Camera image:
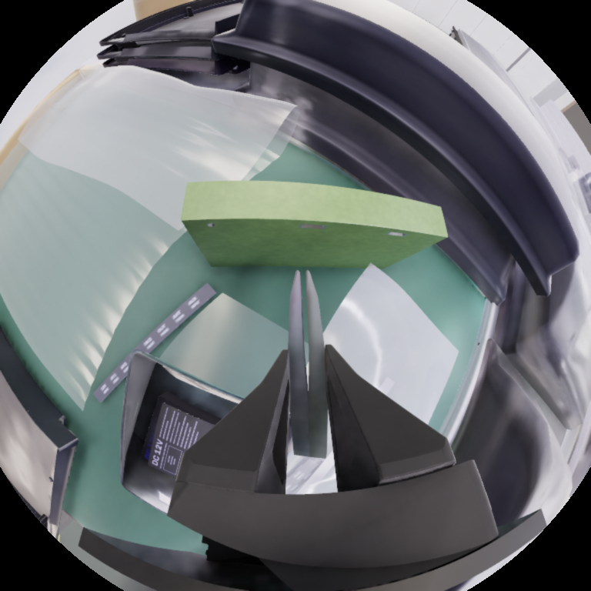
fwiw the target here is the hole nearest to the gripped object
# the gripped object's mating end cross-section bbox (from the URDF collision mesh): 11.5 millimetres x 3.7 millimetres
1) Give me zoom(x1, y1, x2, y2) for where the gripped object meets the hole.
zoom(200, 180, 400, 380)
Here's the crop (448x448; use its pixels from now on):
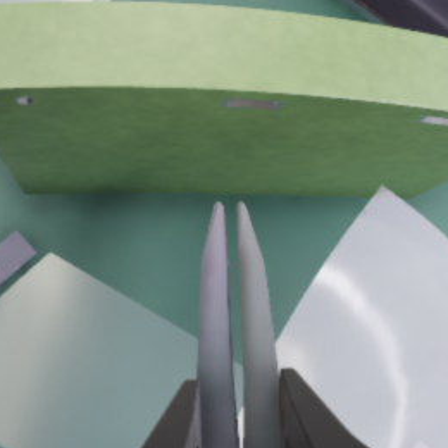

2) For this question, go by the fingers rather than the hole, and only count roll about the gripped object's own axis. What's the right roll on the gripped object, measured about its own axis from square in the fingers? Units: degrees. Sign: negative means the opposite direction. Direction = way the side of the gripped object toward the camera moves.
-11

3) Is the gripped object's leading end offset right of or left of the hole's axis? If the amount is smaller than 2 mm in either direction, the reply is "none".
Left

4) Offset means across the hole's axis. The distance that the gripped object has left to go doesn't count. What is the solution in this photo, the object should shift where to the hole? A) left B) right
B

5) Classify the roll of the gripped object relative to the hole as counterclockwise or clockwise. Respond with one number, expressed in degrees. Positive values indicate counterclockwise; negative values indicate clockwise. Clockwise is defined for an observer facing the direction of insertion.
23

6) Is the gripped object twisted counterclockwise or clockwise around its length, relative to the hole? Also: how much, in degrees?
23 degrees counterclockwise

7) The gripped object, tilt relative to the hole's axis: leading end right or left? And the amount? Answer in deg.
1 degree left
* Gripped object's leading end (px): (229, 200)
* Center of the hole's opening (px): (252, 103)
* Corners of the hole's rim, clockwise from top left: (230, 98), (278, 101), (273, 108), (226, 106)
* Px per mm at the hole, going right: 4.0
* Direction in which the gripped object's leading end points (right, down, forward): [-0.04, -0.98, 0.17]
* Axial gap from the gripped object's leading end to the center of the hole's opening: 25 mm
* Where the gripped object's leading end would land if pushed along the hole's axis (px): (225, 105)
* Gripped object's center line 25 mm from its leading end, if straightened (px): (233, 306)
